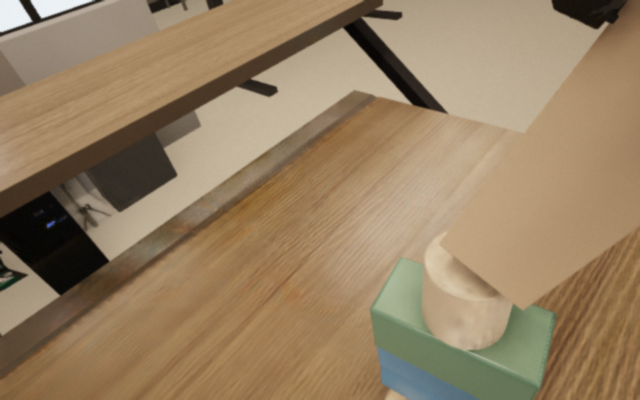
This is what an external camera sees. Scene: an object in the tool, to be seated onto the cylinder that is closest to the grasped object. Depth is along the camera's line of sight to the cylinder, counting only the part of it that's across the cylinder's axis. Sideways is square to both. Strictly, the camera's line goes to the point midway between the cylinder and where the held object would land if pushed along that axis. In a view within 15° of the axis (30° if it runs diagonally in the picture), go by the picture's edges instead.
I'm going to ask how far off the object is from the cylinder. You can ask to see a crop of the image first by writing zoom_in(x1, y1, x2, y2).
zoom_in(290, 50, 640, 400)
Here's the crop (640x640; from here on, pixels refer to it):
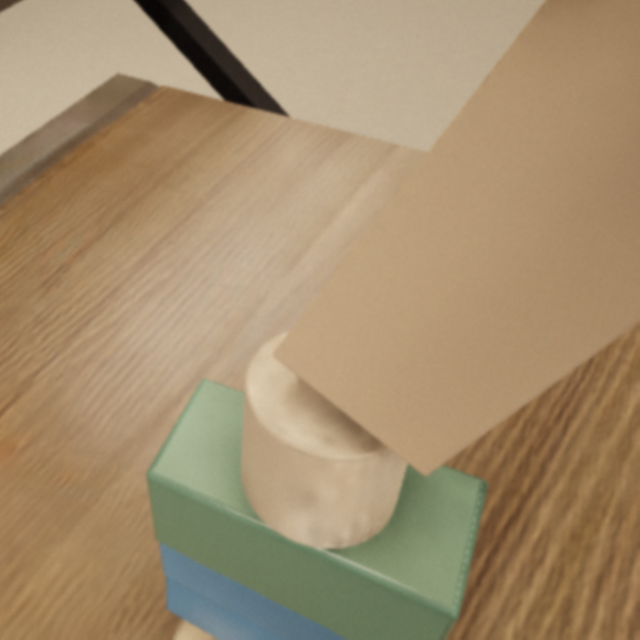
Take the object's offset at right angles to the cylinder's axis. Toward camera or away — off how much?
4 mm toward the camera.
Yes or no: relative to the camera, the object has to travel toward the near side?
No
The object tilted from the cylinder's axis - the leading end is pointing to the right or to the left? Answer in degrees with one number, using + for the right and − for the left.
-20
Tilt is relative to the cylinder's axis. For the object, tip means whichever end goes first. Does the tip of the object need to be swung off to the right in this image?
Yes.
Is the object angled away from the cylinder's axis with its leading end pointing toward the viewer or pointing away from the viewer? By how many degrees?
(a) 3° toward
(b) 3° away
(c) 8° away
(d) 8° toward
b
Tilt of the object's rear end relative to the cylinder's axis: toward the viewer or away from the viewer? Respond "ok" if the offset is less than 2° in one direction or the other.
Toward
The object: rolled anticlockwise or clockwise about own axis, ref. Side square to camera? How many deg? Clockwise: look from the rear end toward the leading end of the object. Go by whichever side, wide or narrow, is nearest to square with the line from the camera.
Anticlockwise, 7°
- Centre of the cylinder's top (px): [330, 384]
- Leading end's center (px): [371, 378]
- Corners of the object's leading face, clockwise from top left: [326, 293], [472, 399], [425, 478], [269, 356]
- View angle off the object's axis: 43°
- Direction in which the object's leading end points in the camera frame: [-0.14, 0.60, 0.79]
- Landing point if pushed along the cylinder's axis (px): [364, 409]
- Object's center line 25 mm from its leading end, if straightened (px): [396, 262]
